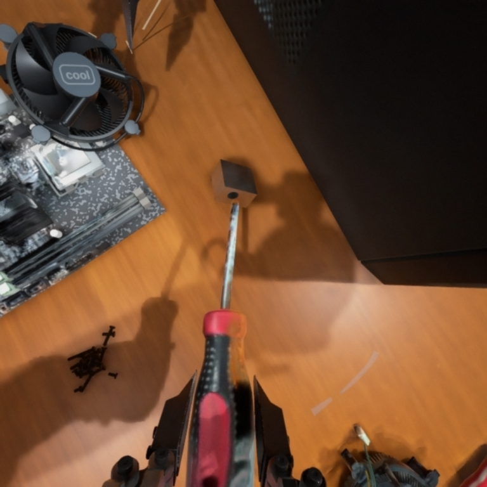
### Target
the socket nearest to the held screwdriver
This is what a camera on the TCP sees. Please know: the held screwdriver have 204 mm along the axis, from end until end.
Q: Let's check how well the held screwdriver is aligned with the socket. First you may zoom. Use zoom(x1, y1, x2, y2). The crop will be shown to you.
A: zoom(190, 140, 290, 240)
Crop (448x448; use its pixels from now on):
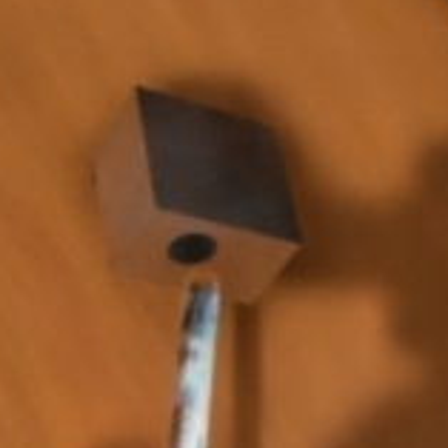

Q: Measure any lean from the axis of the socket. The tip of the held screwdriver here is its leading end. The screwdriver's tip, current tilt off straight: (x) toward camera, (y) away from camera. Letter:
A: x

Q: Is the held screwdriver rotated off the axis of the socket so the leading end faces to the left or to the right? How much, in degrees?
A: 10° right

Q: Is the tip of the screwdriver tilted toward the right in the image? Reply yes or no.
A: yes

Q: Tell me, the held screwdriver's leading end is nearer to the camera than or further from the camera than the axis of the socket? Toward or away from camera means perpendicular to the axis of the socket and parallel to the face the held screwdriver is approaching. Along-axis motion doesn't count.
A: nearer

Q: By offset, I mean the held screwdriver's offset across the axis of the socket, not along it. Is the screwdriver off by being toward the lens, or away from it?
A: Toward the lens, 13.6 mm.
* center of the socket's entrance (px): (192, 249)
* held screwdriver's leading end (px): (202, 276)
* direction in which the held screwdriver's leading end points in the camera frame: [0.02, -0.89, 0.45]
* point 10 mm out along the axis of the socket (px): (199, 287)
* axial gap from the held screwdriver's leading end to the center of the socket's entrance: 18.1 mm
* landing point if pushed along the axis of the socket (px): (188, 204)
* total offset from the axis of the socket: 13.7 mm
